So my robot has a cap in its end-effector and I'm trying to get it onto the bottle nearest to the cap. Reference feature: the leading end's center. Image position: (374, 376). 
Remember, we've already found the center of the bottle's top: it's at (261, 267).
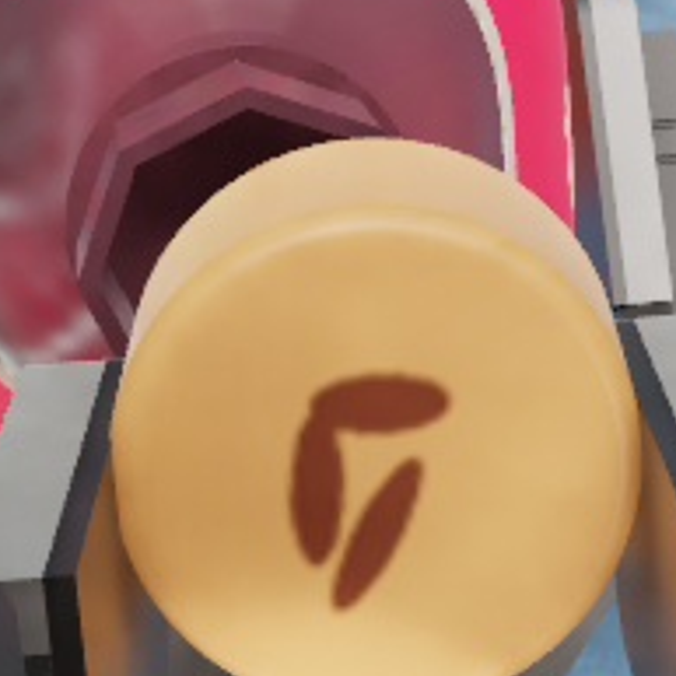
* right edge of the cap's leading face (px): (618, 374)
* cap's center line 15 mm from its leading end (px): (376, 454)
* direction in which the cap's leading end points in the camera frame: [-0.04, -0.22, 0.98]
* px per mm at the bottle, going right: 14.6
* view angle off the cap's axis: 17°
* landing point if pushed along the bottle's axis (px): (344, 310)
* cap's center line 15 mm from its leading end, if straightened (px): (404, 440)

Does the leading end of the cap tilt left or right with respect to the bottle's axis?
right

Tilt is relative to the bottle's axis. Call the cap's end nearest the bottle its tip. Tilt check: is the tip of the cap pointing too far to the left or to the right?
right

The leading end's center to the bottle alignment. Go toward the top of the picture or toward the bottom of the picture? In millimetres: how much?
up, 3.2 mm

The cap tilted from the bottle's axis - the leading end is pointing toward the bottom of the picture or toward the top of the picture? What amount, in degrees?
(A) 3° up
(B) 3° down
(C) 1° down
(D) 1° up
A
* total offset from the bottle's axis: 6.5 mm
